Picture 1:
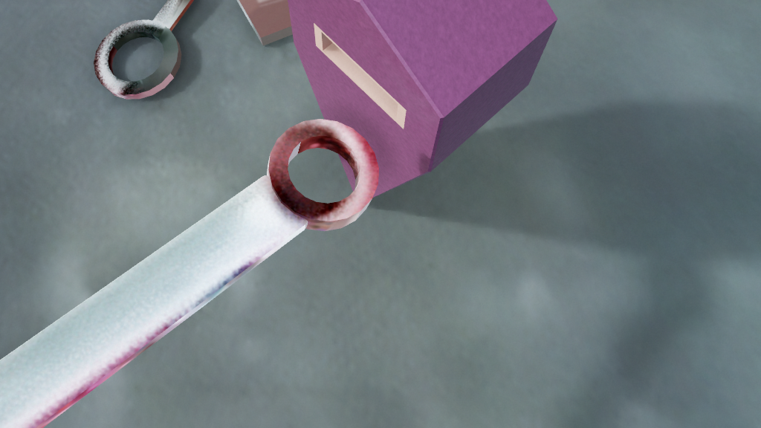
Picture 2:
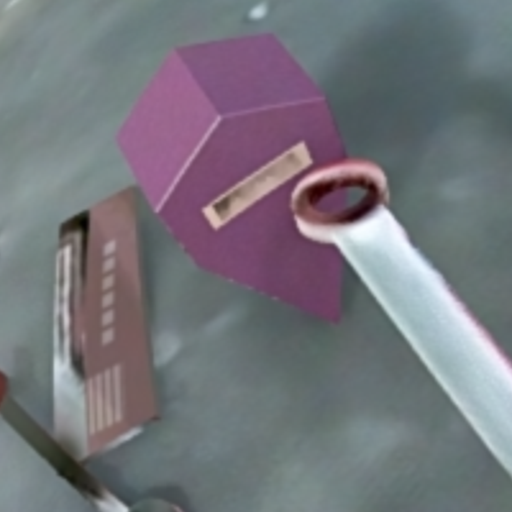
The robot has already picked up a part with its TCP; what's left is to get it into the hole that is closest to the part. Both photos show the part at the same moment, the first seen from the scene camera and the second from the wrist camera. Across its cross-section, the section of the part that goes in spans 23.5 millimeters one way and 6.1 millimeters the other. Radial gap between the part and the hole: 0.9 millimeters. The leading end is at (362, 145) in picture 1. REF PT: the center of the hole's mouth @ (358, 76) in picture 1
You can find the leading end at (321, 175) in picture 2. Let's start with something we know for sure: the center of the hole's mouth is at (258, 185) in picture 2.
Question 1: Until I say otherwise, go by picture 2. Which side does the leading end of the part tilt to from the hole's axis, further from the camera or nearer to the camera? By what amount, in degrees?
further, 9°

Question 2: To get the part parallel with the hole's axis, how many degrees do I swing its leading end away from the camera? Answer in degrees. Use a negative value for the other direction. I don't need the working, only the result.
-9

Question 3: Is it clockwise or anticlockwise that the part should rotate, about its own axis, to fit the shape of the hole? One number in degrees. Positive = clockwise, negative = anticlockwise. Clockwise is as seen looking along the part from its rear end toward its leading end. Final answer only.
-7

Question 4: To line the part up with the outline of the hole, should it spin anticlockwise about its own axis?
yes

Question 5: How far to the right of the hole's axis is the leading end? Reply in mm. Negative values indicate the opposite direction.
14.2
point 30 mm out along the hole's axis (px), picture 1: (259, 157)
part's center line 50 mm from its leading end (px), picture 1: (173, 284)
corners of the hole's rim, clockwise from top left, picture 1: (321, 31), (398, 104), (396, 120), (322, 50)
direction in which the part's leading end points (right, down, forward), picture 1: [0.72, -0.57, 0.39]
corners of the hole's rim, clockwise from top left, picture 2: (211, 205), (295, 148), (303, 166), (222, 222)
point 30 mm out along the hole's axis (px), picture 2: (308, 257)
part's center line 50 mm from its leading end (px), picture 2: (413, 291)
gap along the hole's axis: 12.0 mm
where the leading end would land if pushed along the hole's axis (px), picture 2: (301, 149)
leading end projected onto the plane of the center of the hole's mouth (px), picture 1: (401, 111)

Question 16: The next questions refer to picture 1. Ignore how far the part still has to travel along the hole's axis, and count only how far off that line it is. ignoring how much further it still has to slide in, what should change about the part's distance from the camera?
make it farther
